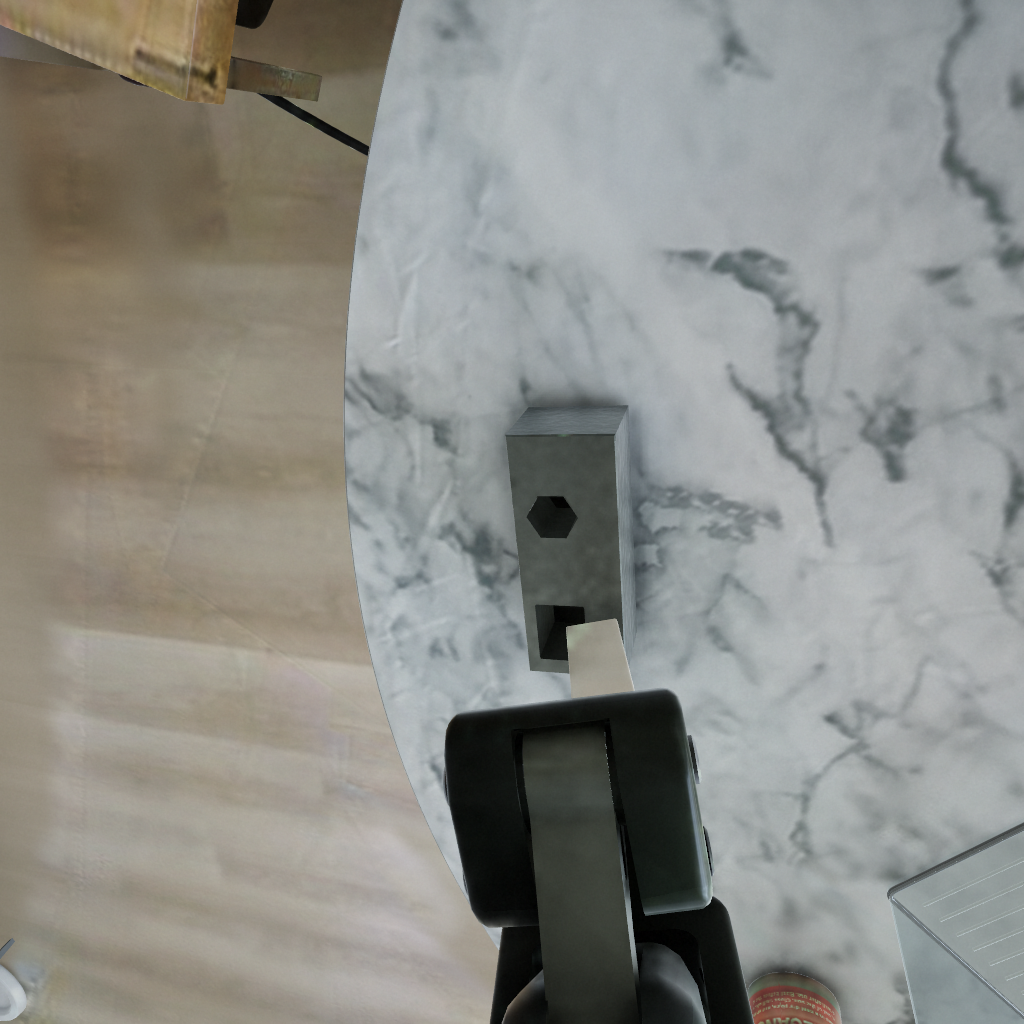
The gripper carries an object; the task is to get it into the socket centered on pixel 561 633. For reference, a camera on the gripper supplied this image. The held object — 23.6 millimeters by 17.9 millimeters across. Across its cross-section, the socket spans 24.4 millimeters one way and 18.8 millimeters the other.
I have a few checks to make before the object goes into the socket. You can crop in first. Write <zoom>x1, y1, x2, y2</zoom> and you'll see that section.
<zoom>500, 540, 710, 750</zoom>
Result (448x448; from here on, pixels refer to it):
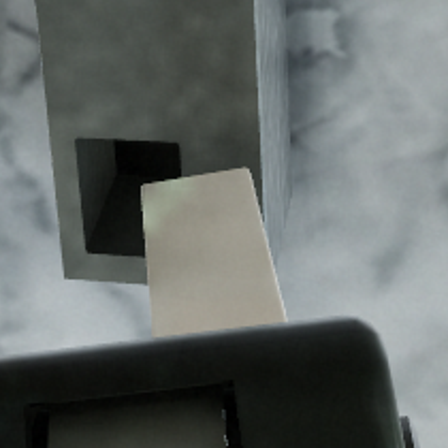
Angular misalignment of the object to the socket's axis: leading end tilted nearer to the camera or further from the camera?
further
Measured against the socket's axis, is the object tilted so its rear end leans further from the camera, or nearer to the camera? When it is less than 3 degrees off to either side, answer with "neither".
nearer
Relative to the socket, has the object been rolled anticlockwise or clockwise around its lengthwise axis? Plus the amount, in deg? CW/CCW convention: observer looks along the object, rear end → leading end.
anticlockwise, 7 degrees
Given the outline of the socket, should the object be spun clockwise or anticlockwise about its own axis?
clockwise
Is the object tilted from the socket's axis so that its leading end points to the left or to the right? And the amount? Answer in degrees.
left, 9 degrees
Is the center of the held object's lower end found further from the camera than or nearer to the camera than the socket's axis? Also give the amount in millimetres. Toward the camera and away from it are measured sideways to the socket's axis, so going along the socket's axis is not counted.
nearer, 9.6 mm
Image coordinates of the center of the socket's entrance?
[131, 199]
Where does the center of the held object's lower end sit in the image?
[206, 241]
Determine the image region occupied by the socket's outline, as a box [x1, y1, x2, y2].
[74, 137, 187, 260]
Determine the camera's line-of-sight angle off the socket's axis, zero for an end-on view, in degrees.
35 degrees
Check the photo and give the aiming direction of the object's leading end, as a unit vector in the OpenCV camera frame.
[0.04, -0.21, 0.98]
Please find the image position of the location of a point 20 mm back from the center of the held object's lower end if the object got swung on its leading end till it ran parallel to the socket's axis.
[185, 314]
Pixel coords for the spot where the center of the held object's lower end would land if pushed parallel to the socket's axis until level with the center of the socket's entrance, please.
[222, 183]
